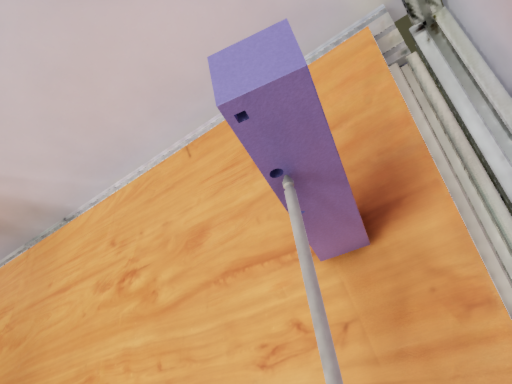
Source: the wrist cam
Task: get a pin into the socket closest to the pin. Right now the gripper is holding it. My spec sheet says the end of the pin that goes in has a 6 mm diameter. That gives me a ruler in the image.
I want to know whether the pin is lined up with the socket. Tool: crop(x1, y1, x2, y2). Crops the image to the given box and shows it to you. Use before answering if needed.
crop(230, 130, 330, 230)
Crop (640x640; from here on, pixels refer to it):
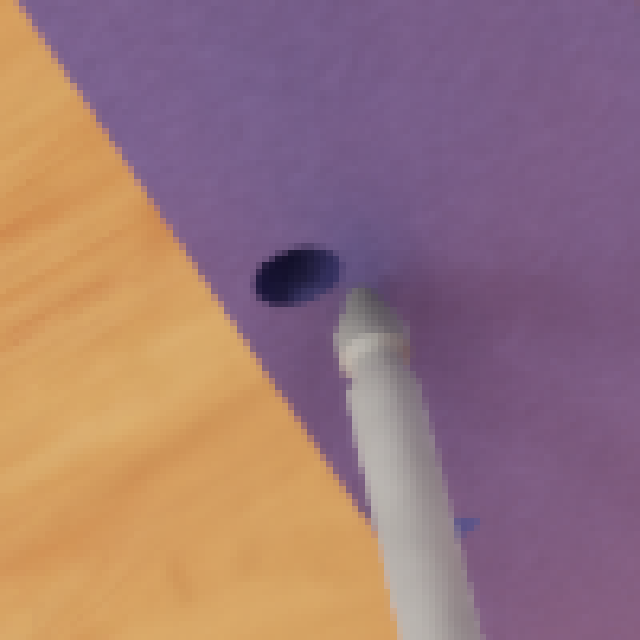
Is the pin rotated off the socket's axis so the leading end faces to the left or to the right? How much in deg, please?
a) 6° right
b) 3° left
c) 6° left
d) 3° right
d
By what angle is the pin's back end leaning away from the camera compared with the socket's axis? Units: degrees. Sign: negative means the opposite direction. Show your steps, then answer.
Leading end at (360, 293)
30 mm back along its center line: (424, 567)
If it were straight, that would be at (449, 589)
The difference has a component of 24.9 px nearer to the camera
At about 6.64 px/mm, that's 24.9 / 6.64 = 3.8 mm
Its back end leans asin(3.8 / 30) = 7° that way, so its leading end points further from the camera
Answer: -7
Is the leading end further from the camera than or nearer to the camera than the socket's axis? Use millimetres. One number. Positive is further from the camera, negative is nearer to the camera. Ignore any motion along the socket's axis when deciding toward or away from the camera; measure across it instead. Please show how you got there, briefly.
Leading end at (360, 293), socket at (297, 276)
Gap along the axis ≈ 0.2 mm
Pushed straight in, it lands at (360, 291)
Its miss has a component of 32.1 px further from the camera
Scale that way ≈ 7.29 px/mm
Offset = 32.1 / 7.29 = 4.4 mm
Answer: 4.4
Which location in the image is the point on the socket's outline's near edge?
(289, 249)
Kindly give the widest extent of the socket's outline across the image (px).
91 px
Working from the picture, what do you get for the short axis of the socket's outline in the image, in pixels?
56 px
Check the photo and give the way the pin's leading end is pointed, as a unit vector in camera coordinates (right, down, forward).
[-0.11, -0.72, 0.68]
